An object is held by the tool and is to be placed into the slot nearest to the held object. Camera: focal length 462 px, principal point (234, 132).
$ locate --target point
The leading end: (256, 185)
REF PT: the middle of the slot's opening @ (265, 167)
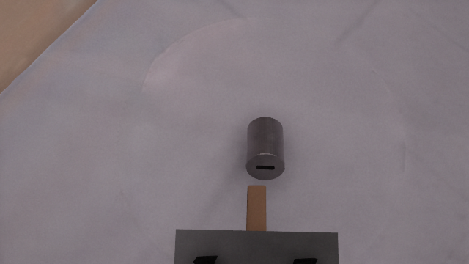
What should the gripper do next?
Turn the object 3.2 degrees clockwise, as seen from its rear end. Move the object 4 mm right and 6 mm to the far side. Then slide it straight in.
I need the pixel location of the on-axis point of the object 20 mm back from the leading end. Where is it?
(256, 222)
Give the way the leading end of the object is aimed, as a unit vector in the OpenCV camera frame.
[0.04, -0.69, 0.72]
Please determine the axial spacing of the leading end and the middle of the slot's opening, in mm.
16 mm
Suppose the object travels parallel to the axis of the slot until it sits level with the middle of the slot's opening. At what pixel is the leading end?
(257, 159)
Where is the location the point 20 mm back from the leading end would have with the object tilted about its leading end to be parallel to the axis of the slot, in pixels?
(256, 222)
